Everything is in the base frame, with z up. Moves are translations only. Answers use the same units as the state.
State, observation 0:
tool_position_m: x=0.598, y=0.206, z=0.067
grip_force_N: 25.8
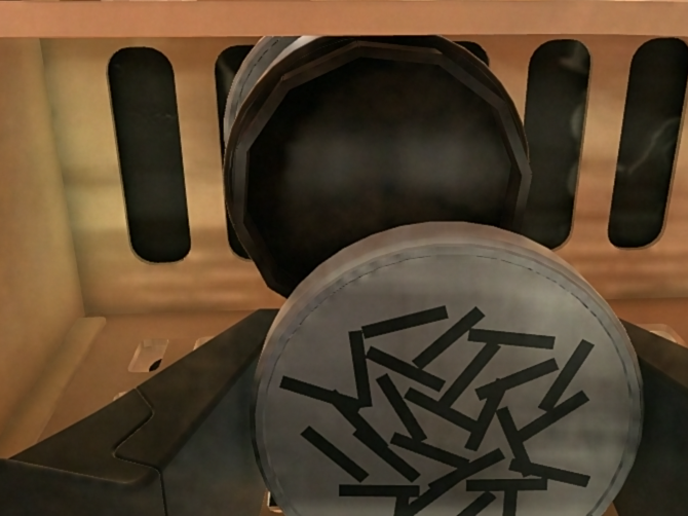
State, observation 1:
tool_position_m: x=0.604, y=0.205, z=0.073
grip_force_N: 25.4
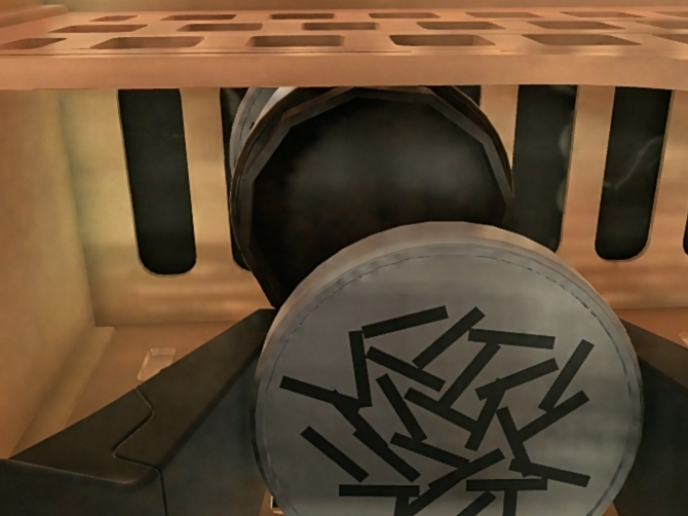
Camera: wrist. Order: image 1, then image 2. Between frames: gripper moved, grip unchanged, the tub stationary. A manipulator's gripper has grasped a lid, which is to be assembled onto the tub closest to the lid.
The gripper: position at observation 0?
x=0.598, y=0.206, z=0.067
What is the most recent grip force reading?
25.4 N
